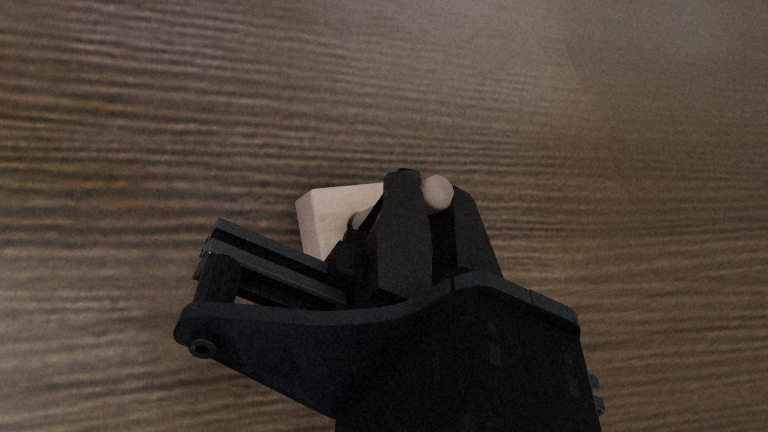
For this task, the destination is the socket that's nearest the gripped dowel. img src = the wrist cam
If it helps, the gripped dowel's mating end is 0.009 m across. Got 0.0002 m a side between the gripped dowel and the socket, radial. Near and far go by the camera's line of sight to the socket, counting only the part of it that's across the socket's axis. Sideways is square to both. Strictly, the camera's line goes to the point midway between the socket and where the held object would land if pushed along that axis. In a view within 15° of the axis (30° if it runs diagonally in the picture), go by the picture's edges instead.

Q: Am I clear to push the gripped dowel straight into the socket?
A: No. Swing the gripped dowel's rear end 3° away from the camera, pivoting on its leading end. Then push it straight in.
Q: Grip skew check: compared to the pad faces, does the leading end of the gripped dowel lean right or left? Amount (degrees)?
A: Right, 1°
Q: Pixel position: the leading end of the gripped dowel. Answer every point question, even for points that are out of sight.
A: (365, 225)
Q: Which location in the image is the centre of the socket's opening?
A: (362, 227)
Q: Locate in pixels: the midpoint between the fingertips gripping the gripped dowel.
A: (411, 211)
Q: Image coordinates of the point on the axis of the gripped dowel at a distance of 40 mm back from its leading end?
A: (421, 197)
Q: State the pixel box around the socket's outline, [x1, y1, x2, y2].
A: [348, 211, 376, 242]
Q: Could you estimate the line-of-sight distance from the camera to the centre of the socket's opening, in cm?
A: 23.0 cm
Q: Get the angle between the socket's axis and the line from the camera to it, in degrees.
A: 27°
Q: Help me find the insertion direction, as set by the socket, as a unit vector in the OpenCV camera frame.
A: [-0.44, 0.21, 0.87]
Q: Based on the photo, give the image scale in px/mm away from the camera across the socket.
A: 2.8
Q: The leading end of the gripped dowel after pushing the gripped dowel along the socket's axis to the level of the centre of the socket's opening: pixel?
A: (361, 227)
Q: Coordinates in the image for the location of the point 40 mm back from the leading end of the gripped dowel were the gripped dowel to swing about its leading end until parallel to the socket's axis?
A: (428, 195)
